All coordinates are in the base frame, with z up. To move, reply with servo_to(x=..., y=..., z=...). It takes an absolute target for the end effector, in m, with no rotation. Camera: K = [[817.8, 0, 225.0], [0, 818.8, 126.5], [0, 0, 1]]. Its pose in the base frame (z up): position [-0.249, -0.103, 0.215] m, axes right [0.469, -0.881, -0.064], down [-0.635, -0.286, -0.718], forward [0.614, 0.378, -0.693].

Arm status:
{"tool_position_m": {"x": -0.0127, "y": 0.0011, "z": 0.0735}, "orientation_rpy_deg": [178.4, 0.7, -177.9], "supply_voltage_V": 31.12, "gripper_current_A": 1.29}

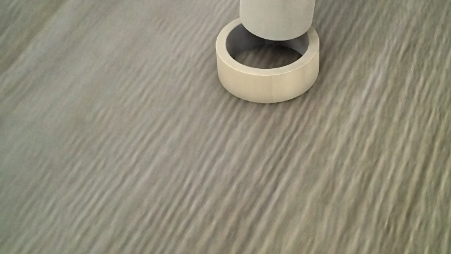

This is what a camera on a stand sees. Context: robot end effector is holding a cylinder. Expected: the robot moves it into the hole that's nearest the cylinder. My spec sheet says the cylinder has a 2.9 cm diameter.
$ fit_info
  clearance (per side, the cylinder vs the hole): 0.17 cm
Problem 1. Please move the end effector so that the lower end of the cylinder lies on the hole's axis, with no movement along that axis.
servo_to(x=-0.0224, y=0.0004, z=0.0735)
